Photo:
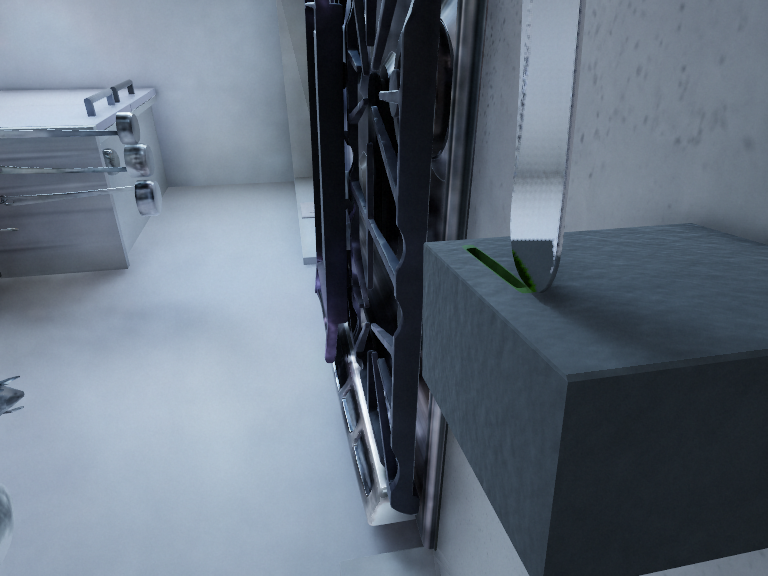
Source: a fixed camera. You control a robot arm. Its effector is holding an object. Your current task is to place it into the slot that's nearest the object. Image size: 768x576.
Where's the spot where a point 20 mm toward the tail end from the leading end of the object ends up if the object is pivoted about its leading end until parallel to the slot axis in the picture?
x=536, y=185
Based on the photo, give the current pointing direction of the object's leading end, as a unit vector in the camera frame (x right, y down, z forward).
[0.04, 0.93, 0.36]
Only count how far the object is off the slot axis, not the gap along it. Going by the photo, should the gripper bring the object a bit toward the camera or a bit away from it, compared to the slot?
A bit away from the camera, 14 mm.
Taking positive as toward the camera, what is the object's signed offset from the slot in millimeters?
+14 mm
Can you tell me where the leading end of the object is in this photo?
x=528, y=285
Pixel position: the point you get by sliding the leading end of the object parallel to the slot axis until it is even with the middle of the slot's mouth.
x=527, y=287
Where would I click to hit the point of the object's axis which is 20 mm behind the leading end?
x=535, y=186
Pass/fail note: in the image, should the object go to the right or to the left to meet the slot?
To the left
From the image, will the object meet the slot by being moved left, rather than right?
Yes
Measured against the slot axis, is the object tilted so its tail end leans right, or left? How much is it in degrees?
Left, 1°
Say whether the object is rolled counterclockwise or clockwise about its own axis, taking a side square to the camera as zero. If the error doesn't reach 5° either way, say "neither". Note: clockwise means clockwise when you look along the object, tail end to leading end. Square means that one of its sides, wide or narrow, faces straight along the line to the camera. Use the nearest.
Counterclockwise
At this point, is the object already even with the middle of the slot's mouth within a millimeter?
Yes
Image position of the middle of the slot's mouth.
x=493, y=265
